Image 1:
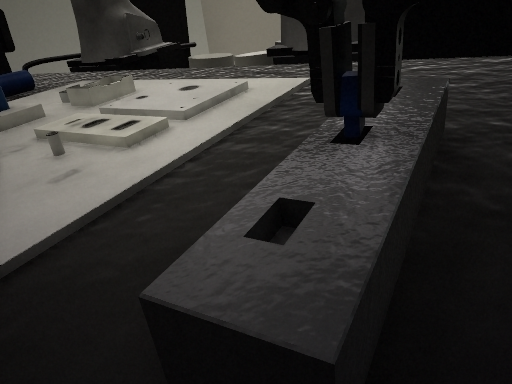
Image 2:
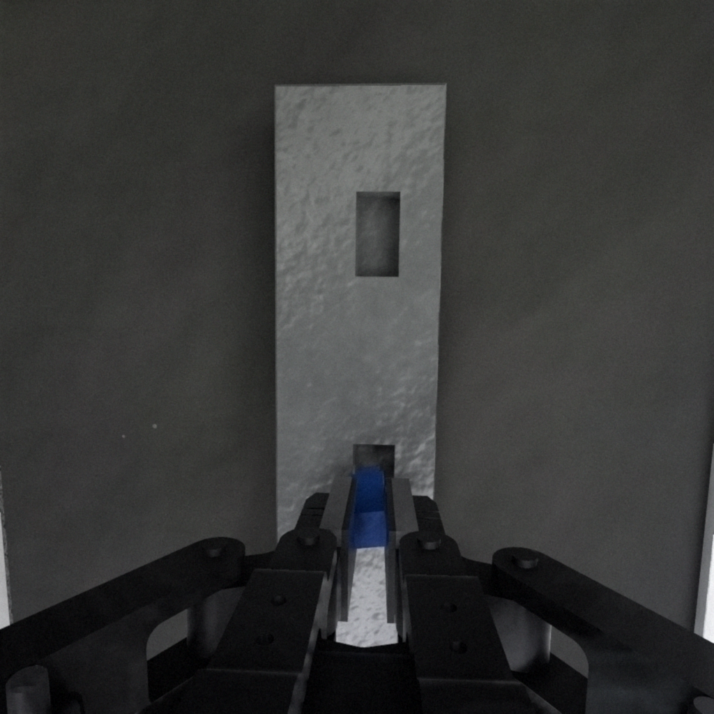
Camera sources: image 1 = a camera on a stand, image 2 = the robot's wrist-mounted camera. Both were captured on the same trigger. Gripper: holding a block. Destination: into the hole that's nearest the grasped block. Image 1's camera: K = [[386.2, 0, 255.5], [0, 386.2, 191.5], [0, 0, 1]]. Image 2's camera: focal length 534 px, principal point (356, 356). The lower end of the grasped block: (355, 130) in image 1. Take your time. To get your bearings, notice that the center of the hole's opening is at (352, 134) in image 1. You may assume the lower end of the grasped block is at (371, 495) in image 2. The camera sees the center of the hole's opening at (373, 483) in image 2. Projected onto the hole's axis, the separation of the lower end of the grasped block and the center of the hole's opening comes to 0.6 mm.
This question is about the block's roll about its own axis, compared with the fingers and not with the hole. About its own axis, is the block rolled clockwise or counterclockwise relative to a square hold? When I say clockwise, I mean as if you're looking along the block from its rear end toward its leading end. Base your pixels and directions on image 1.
counterclockwise

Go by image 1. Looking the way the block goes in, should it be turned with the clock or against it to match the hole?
With it

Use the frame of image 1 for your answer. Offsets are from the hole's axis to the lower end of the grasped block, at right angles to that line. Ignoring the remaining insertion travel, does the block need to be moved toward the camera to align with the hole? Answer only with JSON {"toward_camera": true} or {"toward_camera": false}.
{"toward_camera": true}

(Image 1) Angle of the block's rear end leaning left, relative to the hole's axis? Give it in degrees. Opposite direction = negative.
+1
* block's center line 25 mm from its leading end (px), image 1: (354, 74)
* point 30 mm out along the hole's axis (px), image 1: (351, 65)
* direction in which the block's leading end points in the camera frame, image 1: [0.14, 0.88, 0.46]
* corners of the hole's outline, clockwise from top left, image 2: (353, 443), (395, 445), (393, 521), (352, 520)
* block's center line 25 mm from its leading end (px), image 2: (369, 529)
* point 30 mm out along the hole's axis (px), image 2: (369, 524)
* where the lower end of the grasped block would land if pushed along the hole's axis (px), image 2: (371, 494)
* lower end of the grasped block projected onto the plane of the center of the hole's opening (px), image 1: (355, 131)
